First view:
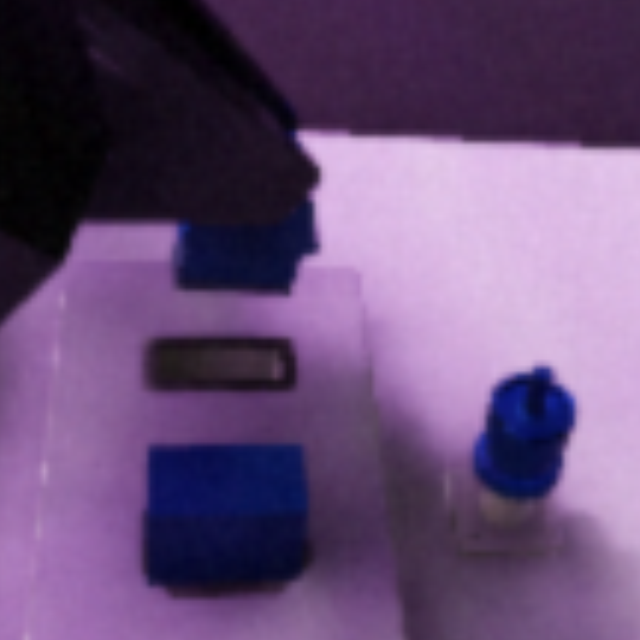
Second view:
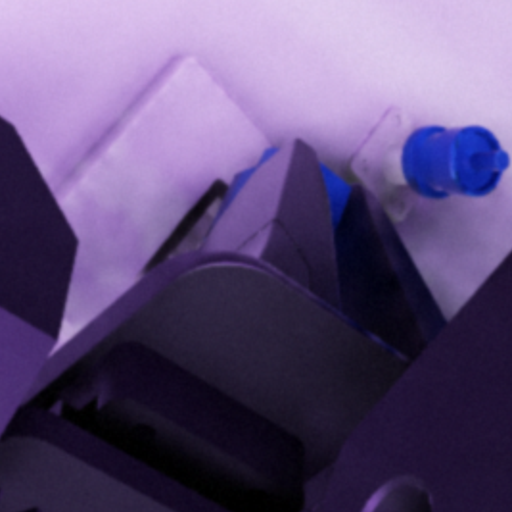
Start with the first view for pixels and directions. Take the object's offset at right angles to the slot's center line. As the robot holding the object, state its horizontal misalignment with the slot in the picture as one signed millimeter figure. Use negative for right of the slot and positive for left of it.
-1 mm

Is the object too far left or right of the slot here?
right

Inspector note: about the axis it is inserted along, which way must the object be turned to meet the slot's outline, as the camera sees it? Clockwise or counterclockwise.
clockwise

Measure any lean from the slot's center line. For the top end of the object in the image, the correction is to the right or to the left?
left

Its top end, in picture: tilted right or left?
right

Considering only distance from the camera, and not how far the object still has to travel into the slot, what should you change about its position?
Move it closer to the camera

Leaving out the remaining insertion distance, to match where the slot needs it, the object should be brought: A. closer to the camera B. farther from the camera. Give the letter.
A

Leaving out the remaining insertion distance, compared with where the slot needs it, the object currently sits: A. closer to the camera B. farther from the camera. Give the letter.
B

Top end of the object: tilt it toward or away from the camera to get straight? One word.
toward

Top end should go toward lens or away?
toward
